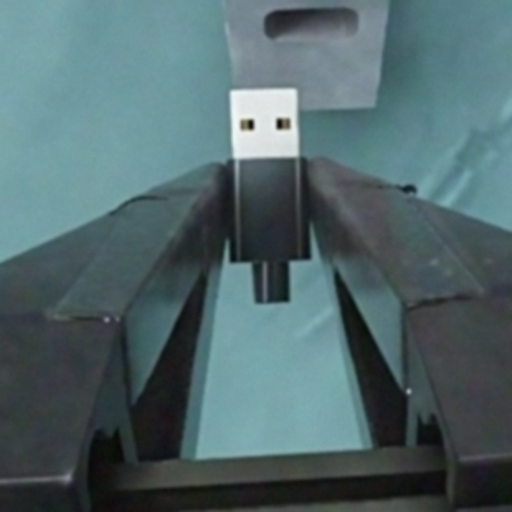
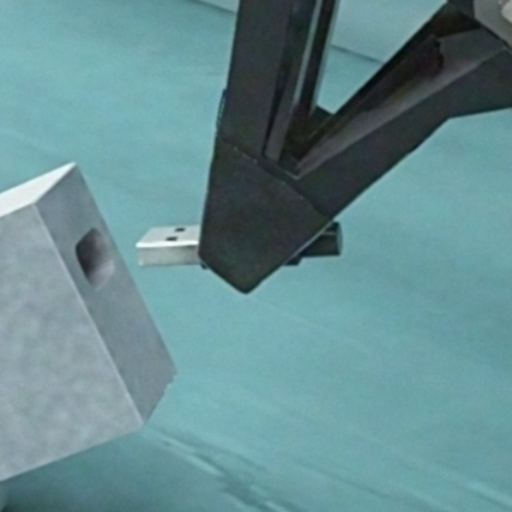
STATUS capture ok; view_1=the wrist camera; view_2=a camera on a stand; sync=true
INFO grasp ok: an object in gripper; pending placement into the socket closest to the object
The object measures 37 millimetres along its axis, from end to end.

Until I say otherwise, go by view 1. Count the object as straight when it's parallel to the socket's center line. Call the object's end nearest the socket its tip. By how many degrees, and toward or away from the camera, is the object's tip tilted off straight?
19 degrees, toward the camera.
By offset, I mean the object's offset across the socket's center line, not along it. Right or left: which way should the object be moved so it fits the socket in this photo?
right
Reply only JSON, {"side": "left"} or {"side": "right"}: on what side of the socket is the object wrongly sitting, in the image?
{"side": "left"}
